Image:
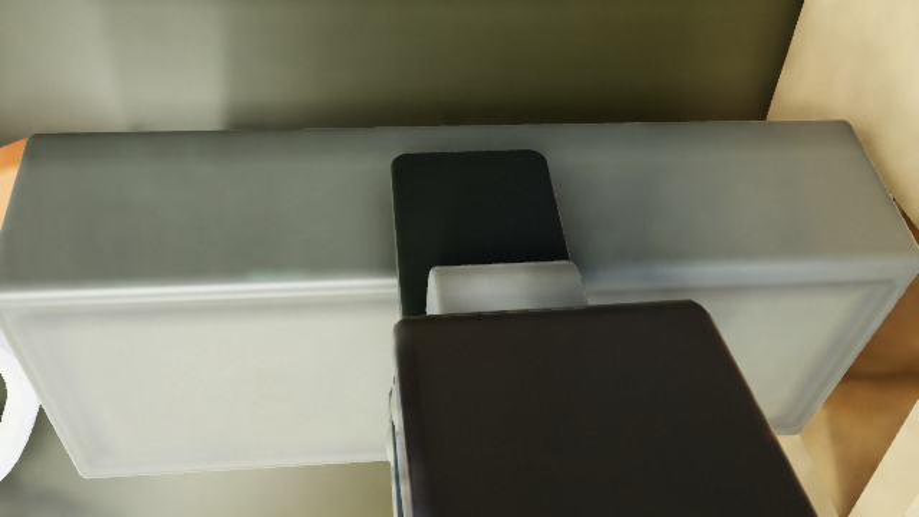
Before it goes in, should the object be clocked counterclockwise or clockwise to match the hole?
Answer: counterclockwise

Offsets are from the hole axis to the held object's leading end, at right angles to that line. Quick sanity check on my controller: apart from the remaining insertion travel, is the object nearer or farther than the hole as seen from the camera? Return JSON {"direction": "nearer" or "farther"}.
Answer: {"direction": "farther"}

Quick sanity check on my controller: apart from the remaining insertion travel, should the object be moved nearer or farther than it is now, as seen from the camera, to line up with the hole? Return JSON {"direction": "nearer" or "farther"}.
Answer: {"direction": "nearer"}

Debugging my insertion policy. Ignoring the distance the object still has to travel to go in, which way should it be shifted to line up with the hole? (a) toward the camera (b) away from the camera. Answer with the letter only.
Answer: a

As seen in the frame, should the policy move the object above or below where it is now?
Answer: Below
